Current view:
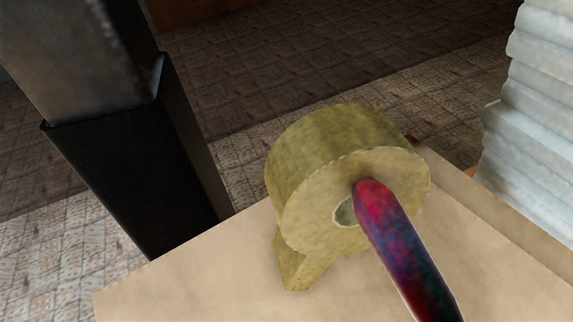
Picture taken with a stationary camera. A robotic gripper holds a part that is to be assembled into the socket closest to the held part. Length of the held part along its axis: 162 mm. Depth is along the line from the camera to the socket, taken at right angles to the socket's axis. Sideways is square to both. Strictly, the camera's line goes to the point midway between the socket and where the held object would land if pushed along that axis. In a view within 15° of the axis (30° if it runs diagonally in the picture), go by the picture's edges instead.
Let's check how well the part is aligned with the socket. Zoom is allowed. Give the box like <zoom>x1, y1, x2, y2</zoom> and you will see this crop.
<zoom>240, 42, 520, 322</zoom>
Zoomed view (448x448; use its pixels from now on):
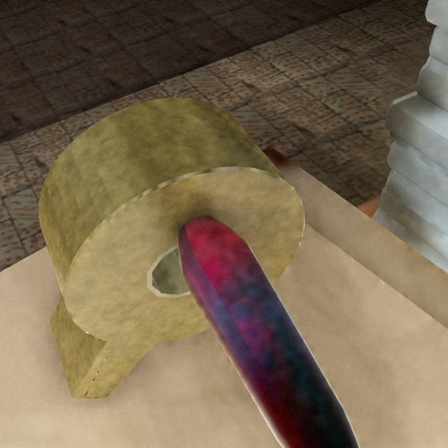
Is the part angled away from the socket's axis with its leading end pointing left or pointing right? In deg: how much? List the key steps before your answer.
Leading end at [197, 230]
30 mm back along its center line: [258, 334]
If it were straight, that would be at [259, 332]
The difference has a component of 1.8 px left
At about 5.01 px/mm, that's 1.8 / 5.01 = 0.4 mm
Its tail end leans asin(0.4 / 30) = 1° that way, so its leading end points right
Answer: 1 degree right
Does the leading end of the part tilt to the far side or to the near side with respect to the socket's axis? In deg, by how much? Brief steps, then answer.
Leading end at [197, 230]
30 mm back along its center line: [258, 334]
If it were straight, that would be at [259, 332]
The difference has a component of 0.9 px to the far side
At about 2.33 px/mm, that's 0.9 / 2.33 = 0.4 mm
Its tail end leans asin(0.4 / 30) = 1° that way, so its leading end points to the near side
Answer: 1 degree to the near side
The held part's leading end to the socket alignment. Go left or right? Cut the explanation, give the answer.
left
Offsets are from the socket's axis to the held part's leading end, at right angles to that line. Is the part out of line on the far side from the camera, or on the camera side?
On the camera side, 13.9 mm.
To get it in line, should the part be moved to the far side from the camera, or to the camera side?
To the far side from the camera, 13.9 mm.
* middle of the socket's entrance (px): [188, 268]
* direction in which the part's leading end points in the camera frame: [-0.26, -0.65, 0.71]
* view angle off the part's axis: 53 degrees
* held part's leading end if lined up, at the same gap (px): [189, 271]
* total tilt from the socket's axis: 1 degree
